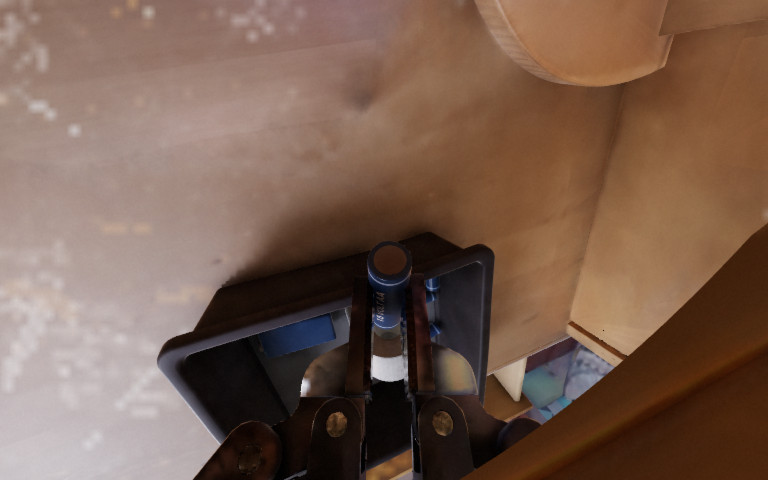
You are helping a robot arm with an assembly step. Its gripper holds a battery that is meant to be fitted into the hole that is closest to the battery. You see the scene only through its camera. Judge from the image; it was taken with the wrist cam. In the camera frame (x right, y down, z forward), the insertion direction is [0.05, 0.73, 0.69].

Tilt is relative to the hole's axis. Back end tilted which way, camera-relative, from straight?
Toward the camera.
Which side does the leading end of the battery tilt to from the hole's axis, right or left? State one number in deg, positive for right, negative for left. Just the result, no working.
-3
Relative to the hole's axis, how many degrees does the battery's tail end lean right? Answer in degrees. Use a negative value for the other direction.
+3
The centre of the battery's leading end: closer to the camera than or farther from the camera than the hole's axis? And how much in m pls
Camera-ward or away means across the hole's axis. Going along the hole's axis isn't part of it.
Closer, 0.003 m
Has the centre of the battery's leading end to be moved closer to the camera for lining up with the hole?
No
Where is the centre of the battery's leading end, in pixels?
(386,314)
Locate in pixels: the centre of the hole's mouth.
(388,323)
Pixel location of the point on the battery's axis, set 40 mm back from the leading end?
(387,270)
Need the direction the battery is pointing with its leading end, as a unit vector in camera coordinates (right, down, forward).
[-0.01, 0.59, 0.81]
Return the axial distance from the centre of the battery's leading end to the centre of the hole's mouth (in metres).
0.013 m
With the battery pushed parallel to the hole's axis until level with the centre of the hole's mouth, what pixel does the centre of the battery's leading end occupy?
(387,329)
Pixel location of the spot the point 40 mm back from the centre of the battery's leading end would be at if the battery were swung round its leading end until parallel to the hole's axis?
(380,253)
